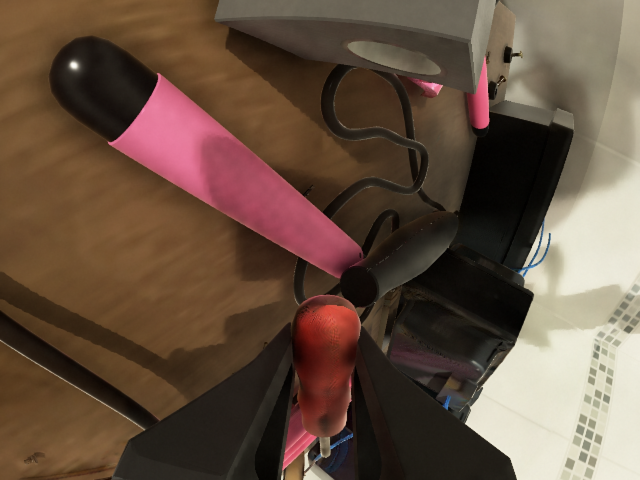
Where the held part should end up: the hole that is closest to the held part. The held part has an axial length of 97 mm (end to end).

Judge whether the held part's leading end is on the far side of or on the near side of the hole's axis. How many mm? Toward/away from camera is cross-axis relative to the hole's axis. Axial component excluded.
Near side, 0.2 mm
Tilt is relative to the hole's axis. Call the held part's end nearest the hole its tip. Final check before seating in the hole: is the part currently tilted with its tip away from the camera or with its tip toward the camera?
It is tilted with its tip 5° toward the camera.
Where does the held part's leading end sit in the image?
(325, 304)
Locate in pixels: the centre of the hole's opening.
(394, 58)
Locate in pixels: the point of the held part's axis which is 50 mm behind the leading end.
(325, 405)
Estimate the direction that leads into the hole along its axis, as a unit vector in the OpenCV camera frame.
[0.23, -0.90, -0.37]
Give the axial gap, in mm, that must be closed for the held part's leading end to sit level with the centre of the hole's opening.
70.6 mm
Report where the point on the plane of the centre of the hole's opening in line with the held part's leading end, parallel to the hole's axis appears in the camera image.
(393, 58)
